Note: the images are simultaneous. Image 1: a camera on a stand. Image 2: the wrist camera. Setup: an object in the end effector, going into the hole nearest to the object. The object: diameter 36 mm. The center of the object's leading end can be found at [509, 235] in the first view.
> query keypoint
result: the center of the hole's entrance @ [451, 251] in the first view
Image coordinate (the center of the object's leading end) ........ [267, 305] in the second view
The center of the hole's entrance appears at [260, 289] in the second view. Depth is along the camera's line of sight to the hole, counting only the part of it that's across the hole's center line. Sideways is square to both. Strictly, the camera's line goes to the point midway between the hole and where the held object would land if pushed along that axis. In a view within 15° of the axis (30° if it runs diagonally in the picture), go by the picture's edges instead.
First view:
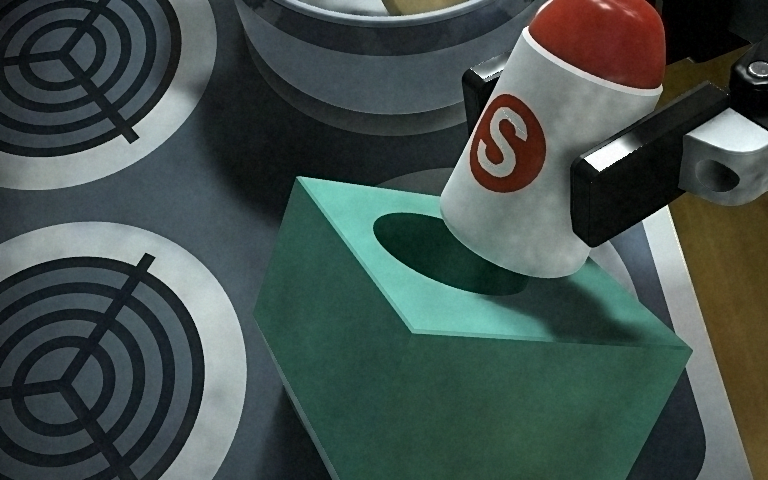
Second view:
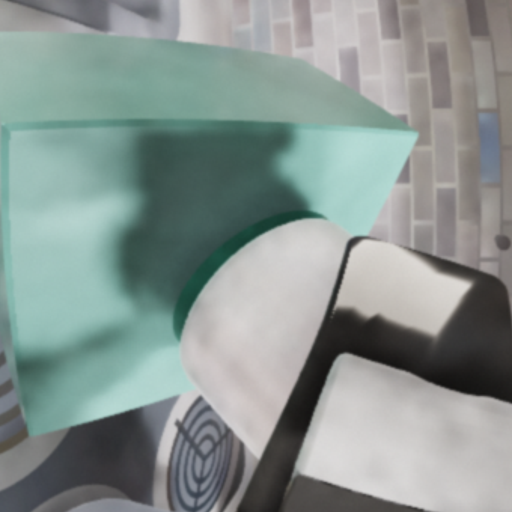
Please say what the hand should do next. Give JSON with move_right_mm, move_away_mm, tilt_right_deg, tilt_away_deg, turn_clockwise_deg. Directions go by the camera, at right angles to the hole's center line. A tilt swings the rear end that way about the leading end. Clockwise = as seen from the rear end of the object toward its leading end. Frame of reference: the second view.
{"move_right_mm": 0.9, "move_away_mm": 11.0, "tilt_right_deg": -6, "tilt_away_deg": 3, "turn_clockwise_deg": 0}
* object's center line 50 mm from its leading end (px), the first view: [603, 36]
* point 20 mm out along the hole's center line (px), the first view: [481, 175]
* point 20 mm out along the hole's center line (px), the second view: [320, 363]
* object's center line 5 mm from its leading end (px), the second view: [285, 323]
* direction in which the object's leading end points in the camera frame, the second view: [-0.58, -0.52, 0.63]
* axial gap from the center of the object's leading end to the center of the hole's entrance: 9.5 mm
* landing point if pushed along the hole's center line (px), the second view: [238, 268]
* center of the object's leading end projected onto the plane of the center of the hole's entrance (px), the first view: [494, 270]
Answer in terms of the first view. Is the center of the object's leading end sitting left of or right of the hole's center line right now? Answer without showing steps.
right
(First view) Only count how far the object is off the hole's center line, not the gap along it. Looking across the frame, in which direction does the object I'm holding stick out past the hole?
To the right.
